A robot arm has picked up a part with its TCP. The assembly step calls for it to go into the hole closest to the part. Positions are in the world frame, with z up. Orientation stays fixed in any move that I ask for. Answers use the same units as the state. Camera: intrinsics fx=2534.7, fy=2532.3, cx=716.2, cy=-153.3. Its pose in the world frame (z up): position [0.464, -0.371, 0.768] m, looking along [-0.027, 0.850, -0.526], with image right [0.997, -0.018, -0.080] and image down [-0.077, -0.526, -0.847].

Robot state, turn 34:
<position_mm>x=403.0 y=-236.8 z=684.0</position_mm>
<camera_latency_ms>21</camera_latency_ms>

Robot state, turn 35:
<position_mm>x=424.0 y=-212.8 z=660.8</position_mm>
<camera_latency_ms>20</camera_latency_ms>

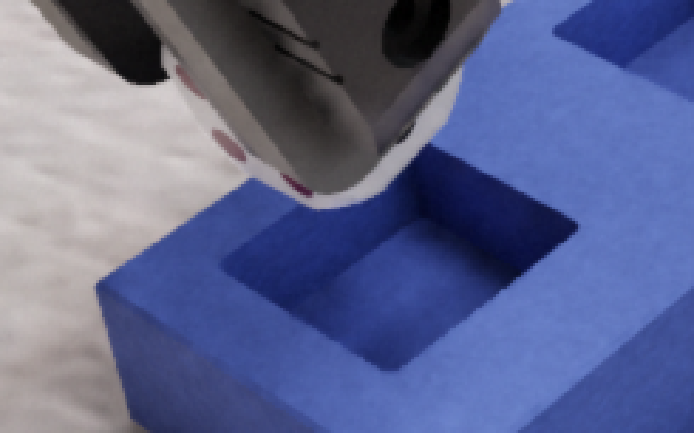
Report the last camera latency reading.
20 ms
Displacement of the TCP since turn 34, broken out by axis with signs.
x=21.0 y=24.0 z=-23.2
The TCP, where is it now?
x=424.0 y=-212.8 z=660.8
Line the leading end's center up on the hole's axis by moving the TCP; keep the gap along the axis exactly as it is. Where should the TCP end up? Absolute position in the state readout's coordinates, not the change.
x=426.7 y=-214.9 z=660.8
